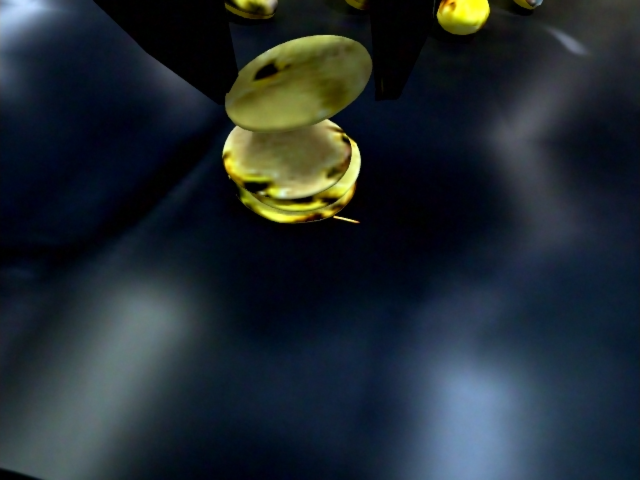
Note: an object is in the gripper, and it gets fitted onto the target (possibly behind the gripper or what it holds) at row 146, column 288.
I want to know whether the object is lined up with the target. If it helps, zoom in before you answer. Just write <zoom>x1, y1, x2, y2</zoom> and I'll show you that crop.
<zoom>160, 0, 430, 270</zoom>
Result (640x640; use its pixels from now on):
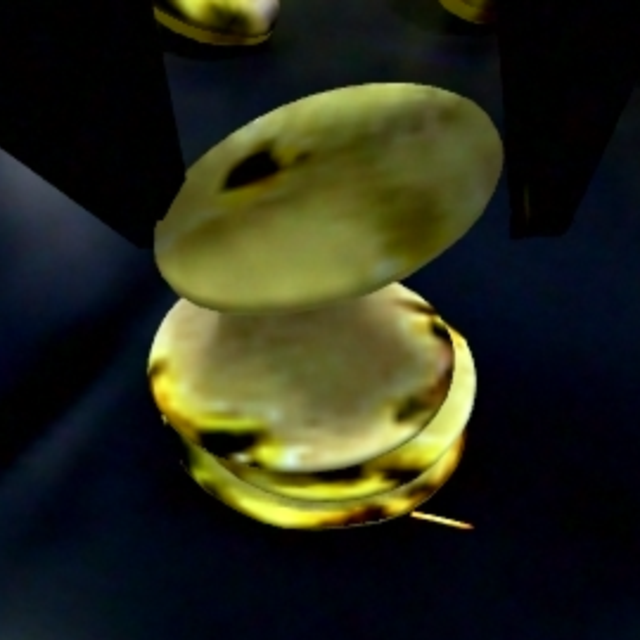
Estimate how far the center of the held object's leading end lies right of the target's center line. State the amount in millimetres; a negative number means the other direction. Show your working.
Lower end at x=327, y=209, target at x=305, y=347
Gap along the axis ≈ 15.7 mm
Pushed straight on, it lands at x=328, y=341
Its miss has a component of 23.5 px right
Scale that way ≈ 9.03 px/mm
Offset = 23.5 / 9.03 = 2.6 mm
Final answer: 2.6
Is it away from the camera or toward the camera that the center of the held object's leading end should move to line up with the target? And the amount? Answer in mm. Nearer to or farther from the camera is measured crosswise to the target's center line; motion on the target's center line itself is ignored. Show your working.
Lower end at x=327, y=209, target at x=305, y=347
Gap along the axis ≈ 15.7 mm
Pushed straight on, it lands at x=328, y=341
Its miss has a component of 6.0 px away from the camera
Scale that way ≈ 6.2 px/mm
Offset = 6.0 / 6.2 = 1.0 mm
Final answer: toward, 1.0 mm
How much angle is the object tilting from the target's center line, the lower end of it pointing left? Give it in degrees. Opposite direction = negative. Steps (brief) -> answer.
Lower end at x=327, y=209
10 mm back along its center line: x=291, y=95
If it were straight, that would be at x=326, y=93
The difference has a component of 35.3 px left
At about 12.24 px/mm, that's 35.3 / 12.24 = 2.9 mm
Its tail end leans asin(2.9 / 10) = 17° that way, so its lower end points right
Final answer: -17
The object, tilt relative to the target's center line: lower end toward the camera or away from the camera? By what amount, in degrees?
toward, 3°
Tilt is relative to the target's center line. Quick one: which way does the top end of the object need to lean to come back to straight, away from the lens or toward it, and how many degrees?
Toward the lens, 3°
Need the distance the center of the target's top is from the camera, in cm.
8.5 cm
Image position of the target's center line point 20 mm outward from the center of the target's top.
x=297, y=168
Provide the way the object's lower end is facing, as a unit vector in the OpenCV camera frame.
[0.24, 0.54, 0.81]
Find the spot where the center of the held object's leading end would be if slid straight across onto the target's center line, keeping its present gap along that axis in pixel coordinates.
x=299, y=215
